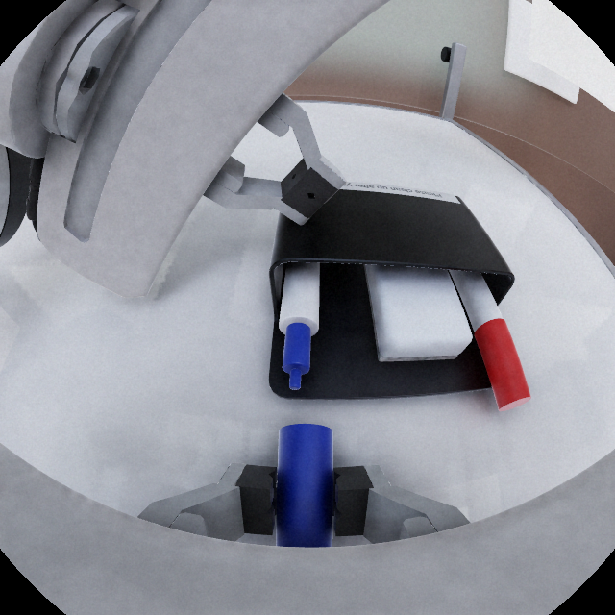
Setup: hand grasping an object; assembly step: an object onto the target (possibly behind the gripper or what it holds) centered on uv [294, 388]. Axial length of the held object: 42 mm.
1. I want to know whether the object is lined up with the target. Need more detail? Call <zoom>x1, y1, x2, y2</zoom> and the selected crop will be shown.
<zoom>220, 360, 380, 520</zoom>
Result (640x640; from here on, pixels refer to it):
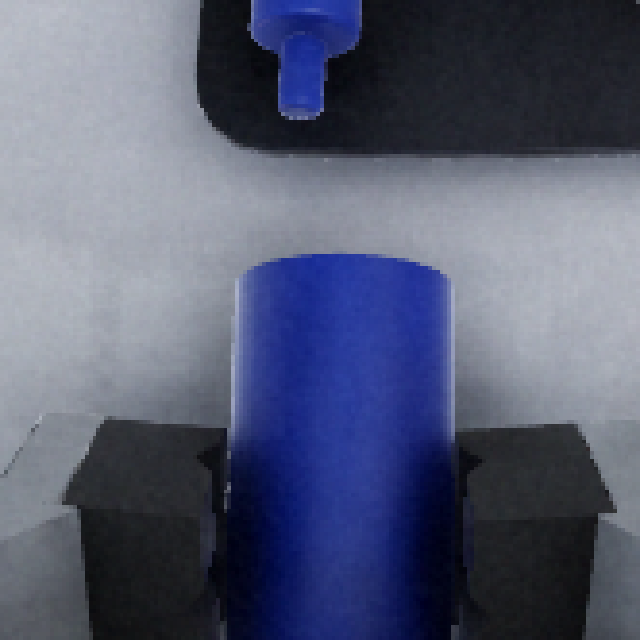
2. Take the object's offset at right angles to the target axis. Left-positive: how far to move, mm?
5 mm
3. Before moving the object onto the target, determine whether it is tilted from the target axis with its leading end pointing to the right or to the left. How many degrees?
0.3° left
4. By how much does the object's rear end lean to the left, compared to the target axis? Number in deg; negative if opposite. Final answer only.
-0.3
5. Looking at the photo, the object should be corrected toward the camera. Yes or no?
No
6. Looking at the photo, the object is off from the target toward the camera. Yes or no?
Yes
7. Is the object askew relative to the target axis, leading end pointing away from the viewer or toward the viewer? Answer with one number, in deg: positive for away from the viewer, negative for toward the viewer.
+7.3
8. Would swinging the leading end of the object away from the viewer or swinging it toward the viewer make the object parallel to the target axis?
Toward
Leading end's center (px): (344, 290)
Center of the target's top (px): (299, 114)
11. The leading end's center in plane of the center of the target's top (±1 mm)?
No
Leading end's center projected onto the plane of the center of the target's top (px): (349, 107)
